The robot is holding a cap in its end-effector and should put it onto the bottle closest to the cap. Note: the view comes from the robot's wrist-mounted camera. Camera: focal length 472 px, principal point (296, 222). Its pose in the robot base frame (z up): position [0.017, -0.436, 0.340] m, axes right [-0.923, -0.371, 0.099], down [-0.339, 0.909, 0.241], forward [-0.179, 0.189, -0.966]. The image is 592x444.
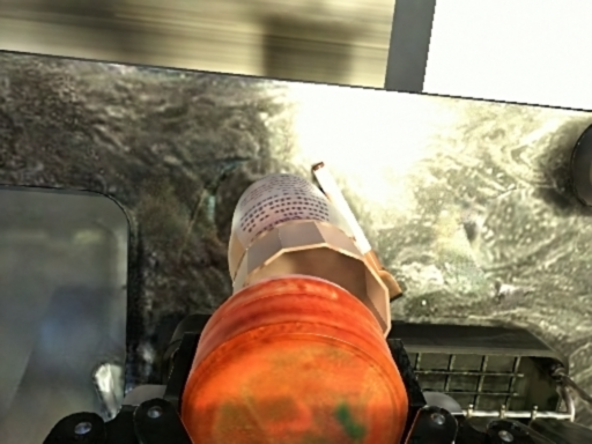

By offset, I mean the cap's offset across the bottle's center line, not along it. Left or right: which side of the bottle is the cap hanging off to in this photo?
left
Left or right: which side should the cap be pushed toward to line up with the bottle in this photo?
right
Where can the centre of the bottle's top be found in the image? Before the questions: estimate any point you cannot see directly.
(312, 320)
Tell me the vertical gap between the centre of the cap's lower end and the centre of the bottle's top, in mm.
7.0 mm
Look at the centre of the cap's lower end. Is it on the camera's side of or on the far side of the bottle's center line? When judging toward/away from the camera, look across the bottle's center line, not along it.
Far side
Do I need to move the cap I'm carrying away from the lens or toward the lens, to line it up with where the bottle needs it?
I need to move it toward the lens.
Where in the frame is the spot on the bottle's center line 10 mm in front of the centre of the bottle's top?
(316, 331)
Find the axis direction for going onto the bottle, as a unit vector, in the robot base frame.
[0.00, 0.00, -1.00]
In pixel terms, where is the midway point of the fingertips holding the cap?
(290, 345)
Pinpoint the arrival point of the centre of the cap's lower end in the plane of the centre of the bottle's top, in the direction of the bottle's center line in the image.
(290, 340)
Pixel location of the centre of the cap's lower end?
(291, 349)
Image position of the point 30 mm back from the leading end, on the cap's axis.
(294, 406)
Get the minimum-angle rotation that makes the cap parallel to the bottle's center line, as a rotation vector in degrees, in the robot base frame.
[9, 0, 0]
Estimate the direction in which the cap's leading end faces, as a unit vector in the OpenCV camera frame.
[-0.03, -0.37, 0.93]
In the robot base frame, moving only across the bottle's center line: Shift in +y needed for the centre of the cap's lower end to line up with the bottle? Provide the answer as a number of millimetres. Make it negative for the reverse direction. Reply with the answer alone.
-11.4
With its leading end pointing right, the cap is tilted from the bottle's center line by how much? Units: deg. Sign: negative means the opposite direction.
5
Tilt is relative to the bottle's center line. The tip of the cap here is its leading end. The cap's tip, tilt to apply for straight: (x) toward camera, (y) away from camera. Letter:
y
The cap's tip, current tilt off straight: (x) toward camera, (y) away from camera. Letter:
x
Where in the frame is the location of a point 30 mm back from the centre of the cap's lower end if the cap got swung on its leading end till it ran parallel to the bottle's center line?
(299, 395)
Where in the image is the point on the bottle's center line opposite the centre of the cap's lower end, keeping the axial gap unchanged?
(315, 328)
